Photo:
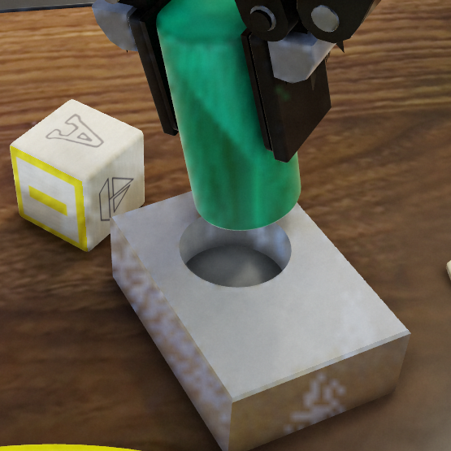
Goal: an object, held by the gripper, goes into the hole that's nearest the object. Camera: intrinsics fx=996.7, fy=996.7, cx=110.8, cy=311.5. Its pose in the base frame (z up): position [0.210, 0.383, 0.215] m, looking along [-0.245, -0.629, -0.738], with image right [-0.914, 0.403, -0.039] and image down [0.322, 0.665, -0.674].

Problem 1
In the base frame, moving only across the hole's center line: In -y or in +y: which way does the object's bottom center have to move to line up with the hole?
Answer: +y
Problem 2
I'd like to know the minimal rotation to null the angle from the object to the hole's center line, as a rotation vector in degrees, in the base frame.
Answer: [-4, -10, 0]
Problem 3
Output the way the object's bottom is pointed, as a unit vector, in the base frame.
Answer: [-0.17, 0.07, -0.98]
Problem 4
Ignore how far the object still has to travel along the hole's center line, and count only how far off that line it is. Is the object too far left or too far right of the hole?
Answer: right
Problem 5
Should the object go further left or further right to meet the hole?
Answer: left
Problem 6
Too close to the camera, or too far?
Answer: Too far.
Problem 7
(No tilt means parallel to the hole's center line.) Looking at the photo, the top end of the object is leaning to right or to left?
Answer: left
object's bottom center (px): (247, 195)
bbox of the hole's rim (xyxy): [179, 209, 291, 287]
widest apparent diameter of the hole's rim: 112 px
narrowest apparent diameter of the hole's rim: 77 px
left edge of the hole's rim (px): (179, 243)
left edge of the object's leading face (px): (194, 198)
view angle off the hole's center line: 46°
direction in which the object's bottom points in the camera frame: [0.22, 0.66, 0.72]
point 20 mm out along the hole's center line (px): (239, 191)
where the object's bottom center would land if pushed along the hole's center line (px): (245, 215)
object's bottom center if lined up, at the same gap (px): (236, 226)
